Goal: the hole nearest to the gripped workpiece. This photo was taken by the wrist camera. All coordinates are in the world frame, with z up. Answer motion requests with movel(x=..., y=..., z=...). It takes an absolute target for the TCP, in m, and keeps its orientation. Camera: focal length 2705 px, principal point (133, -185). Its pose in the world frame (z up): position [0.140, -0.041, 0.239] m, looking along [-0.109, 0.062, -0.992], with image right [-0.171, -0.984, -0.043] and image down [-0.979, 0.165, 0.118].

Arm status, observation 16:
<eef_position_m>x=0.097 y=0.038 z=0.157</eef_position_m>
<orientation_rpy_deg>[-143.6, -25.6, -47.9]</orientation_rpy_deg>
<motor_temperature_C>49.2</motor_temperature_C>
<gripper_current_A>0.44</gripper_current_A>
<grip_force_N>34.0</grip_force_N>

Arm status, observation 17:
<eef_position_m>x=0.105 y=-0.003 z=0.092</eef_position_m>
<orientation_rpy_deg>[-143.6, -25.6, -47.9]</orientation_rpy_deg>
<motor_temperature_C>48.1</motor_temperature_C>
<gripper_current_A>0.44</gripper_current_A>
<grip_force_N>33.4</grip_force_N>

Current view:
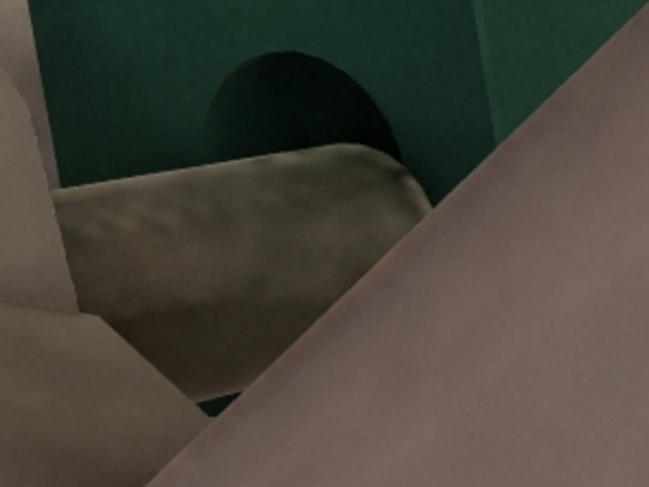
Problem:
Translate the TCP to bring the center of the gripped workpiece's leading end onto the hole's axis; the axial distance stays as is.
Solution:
movel(x=0.110, y=0.002, z=0.089)

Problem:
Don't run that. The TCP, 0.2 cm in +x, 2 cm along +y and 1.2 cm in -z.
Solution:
movel(x=0.107, y=0.017, z=0.080)

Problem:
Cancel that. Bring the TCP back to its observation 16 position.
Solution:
movel(x=0.097, y=0.038, z=0.157)
